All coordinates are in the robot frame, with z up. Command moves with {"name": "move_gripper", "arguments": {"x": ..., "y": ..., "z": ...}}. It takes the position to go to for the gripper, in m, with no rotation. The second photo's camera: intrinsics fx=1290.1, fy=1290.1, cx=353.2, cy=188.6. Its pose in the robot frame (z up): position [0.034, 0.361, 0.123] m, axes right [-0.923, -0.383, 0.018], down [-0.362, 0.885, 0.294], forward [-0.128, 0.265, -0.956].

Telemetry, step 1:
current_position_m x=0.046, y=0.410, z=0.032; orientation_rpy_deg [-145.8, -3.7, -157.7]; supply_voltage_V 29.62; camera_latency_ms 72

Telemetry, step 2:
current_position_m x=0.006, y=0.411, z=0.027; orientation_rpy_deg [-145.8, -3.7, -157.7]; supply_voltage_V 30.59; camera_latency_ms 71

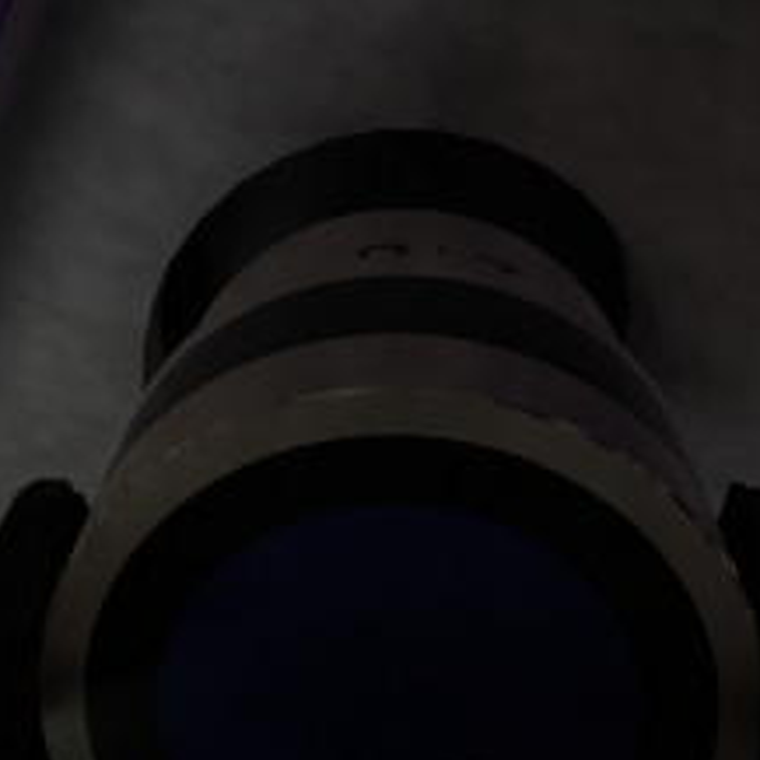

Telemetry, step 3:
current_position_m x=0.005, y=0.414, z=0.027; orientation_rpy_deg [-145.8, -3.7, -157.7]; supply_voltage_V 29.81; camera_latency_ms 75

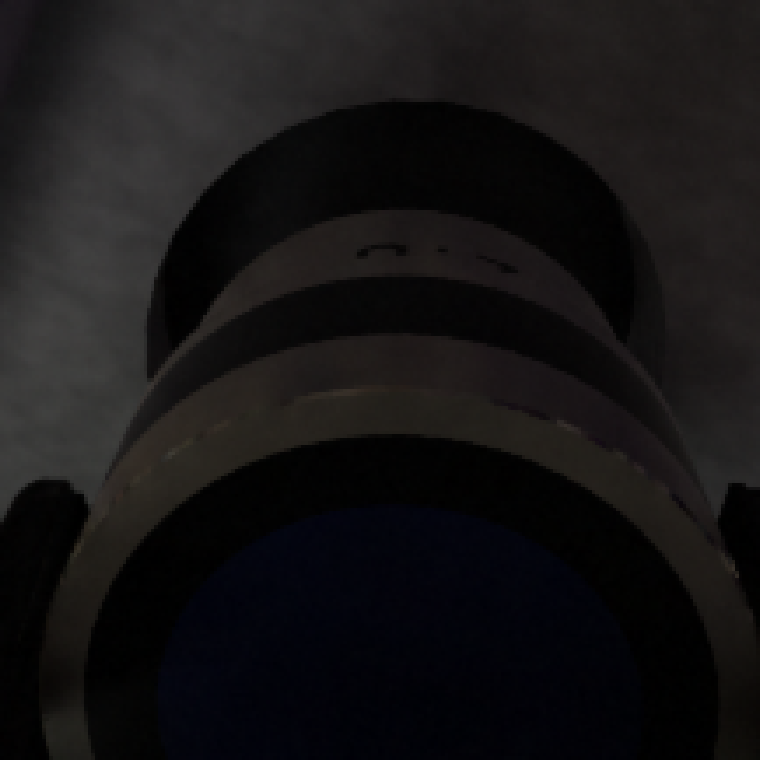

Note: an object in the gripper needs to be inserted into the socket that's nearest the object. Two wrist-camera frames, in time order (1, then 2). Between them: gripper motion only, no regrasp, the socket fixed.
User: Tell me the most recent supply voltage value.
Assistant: 29.81 V
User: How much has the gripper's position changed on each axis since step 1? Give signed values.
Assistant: x=-0.041, y=0.004, z=-0.005
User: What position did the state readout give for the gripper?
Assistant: x=0.005, y=0.414, z=0.027
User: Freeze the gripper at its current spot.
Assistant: {"name": "move_gripper", "arguments": {"x": 0.005, "y": 0.414, "z": 0.027}}
